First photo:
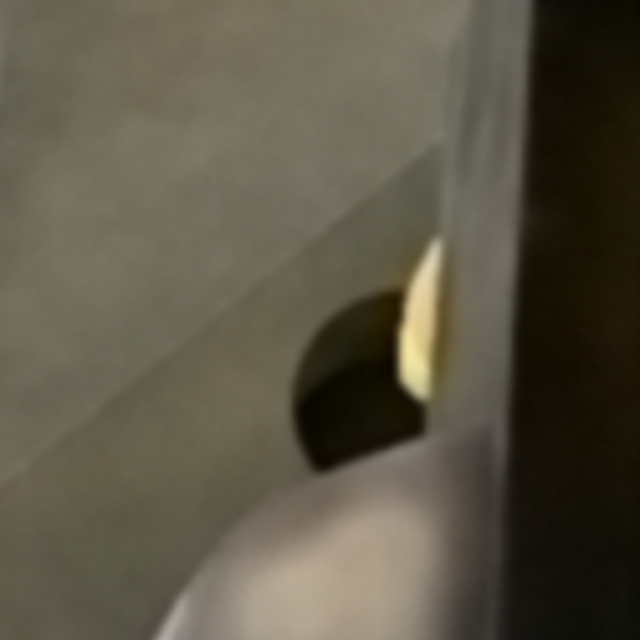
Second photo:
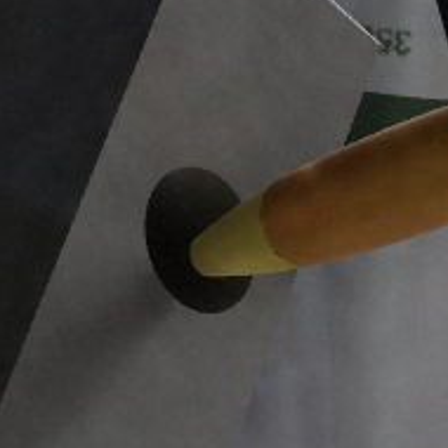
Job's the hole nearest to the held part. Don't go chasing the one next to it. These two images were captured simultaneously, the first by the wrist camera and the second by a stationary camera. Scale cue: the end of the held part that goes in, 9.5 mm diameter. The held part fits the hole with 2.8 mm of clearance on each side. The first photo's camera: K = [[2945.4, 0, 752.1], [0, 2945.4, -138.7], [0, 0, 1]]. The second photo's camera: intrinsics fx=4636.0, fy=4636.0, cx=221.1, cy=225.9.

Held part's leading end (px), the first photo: (432, 370)
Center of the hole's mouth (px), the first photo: (408, 400)
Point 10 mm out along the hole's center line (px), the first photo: (421, 359)
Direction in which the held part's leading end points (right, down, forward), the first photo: [-0.29, 0.36, 0.89]
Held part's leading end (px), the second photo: (205, 256)
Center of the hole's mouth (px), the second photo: (200, 239)
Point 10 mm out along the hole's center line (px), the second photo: (269, 219)
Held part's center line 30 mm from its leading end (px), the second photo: (390, 186)
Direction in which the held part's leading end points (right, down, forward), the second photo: [-0.59, 0.22, 0.78]
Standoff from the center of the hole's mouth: 1.4 mm
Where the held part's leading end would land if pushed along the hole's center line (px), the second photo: (196, 259)
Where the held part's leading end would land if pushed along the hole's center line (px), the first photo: (430, 376)

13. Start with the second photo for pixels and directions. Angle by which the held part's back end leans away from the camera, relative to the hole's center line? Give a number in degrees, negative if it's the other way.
-6.2

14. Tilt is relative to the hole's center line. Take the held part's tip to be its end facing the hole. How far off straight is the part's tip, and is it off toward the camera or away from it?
6.2°, away from the camera

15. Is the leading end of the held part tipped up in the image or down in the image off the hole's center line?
Down

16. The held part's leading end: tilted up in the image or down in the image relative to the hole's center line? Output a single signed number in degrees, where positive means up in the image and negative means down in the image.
-2.8

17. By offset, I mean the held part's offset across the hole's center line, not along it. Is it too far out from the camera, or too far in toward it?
Too far in toward the camera, 1.3 mm.

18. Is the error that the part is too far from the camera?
No
